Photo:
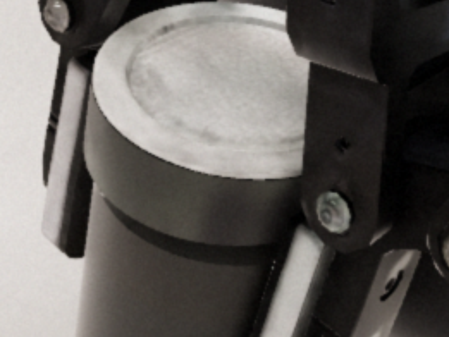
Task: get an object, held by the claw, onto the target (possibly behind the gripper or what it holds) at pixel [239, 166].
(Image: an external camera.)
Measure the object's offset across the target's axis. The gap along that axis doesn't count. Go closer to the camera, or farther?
Farther.
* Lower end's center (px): (233, 144)
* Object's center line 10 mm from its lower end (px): (245, 93)
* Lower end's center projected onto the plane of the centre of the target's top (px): (228, 169)
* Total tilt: 0°
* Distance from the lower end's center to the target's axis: 2 mm
